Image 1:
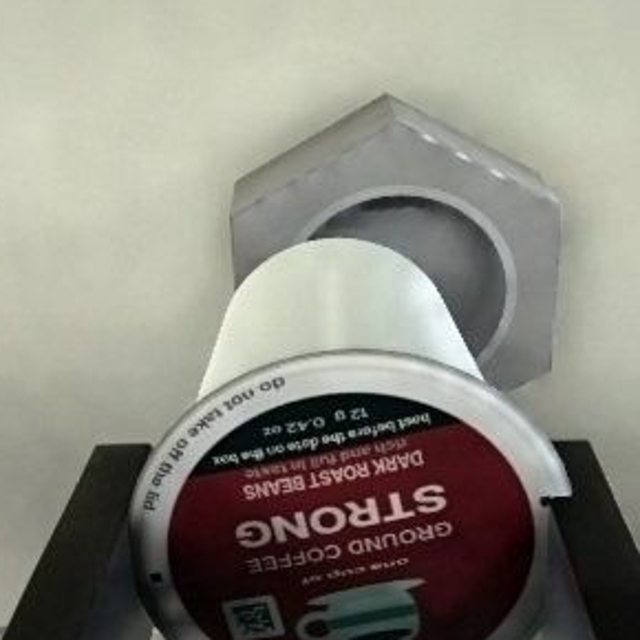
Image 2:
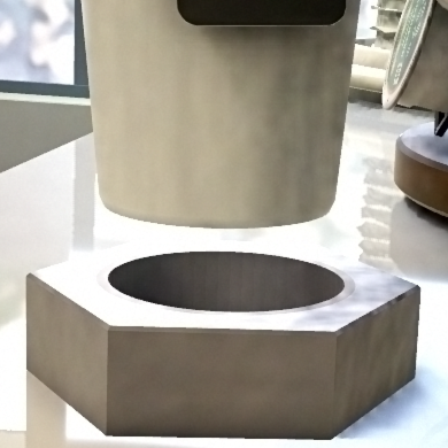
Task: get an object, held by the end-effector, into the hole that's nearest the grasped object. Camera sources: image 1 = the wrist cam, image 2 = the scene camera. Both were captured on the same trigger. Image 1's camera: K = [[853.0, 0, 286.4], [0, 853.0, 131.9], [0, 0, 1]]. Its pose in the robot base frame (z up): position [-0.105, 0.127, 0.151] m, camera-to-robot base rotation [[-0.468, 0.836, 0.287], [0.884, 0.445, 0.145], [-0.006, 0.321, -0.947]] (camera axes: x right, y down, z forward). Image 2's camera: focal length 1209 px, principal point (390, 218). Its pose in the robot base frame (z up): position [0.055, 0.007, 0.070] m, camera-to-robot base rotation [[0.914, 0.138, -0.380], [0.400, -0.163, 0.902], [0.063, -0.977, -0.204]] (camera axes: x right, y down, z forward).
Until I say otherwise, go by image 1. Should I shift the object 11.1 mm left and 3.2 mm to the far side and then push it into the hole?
No. That move goes the wrong way. Move the object 11.1 mm right and 3.2 mm to the far side. Then guide it straight in.
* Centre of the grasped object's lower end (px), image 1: (335, 336)
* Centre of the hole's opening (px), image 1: (395, 297)
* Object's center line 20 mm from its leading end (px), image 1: (341, 414)
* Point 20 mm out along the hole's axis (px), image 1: (410, 362)
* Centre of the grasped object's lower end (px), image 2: (218, 206)
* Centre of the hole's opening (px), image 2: (227, 278)
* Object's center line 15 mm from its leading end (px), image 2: (220, 111)
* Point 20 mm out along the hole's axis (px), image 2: (231, 161)
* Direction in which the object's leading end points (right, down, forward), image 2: [-0.05, 0.98, 0.21]
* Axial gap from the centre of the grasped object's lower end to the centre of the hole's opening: 14.7 mm
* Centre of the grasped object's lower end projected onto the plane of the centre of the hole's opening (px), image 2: (215, 297)
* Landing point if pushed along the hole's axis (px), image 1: (331, 291)
